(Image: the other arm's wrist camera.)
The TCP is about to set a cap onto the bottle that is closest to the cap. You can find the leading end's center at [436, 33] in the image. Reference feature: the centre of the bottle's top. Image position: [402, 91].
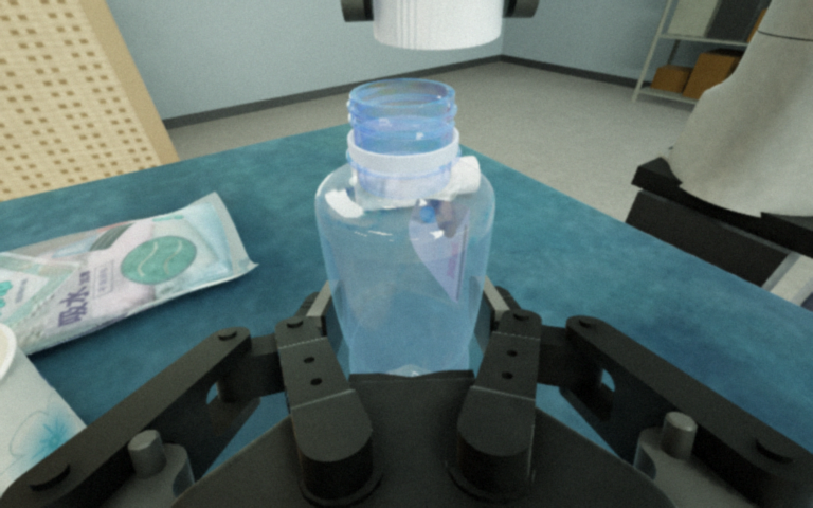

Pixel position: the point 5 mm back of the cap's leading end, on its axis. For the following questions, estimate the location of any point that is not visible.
[437, 9]

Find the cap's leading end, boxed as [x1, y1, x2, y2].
[374, 20, 499, 50]

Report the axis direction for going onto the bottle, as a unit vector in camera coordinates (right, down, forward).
[0.02, 0.78, 0.63]

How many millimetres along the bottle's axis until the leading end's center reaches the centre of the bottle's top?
12 mm

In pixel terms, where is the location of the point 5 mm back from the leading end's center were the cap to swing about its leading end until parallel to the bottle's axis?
[437, 9]

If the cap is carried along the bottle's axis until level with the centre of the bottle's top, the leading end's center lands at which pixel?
[435, 84]

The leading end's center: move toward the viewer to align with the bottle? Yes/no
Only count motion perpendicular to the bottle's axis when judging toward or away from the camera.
yes

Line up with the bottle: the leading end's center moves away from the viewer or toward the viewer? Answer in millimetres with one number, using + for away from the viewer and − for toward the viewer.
-7

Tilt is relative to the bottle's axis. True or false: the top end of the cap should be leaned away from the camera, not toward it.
True

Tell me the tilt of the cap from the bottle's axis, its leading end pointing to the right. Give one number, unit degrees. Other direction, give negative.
0

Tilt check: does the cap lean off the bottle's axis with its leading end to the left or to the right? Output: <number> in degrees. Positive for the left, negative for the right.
0
